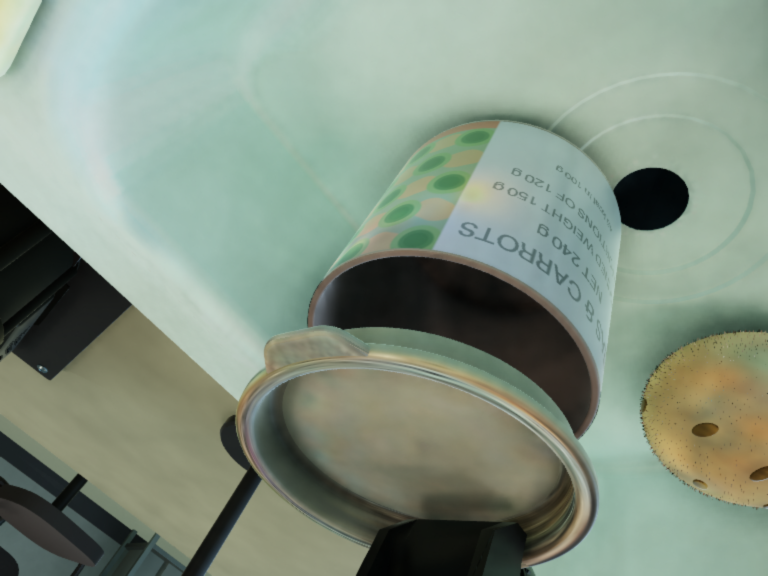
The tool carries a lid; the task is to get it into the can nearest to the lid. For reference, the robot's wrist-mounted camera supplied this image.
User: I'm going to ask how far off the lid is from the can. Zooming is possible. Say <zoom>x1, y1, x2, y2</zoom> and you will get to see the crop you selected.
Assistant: <zoom>250, 106, 720, 576</zoom>
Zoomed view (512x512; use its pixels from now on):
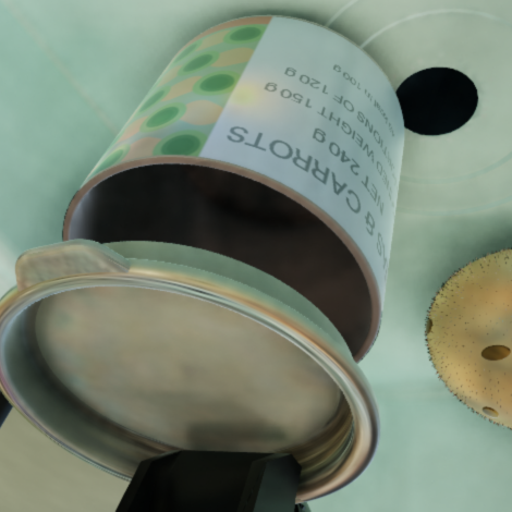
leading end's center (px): (180, 362)
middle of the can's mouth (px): (207, 289)
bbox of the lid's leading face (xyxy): [24, 239, 357, 452]
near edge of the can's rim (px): (252, 179)
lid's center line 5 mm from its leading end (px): (173, 386)
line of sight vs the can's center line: 51°
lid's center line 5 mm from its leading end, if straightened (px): (170, 386)
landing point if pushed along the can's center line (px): (208, 291)

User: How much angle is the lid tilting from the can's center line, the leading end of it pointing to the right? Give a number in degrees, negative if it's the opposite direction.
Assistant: -6

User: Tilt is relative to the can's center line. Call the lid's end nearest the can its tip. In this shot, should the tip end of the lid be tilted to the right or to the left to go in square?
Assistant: It should be tilted to the right.

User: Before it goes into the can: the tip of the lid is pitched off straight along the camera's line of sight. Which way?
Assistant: Away from the lens
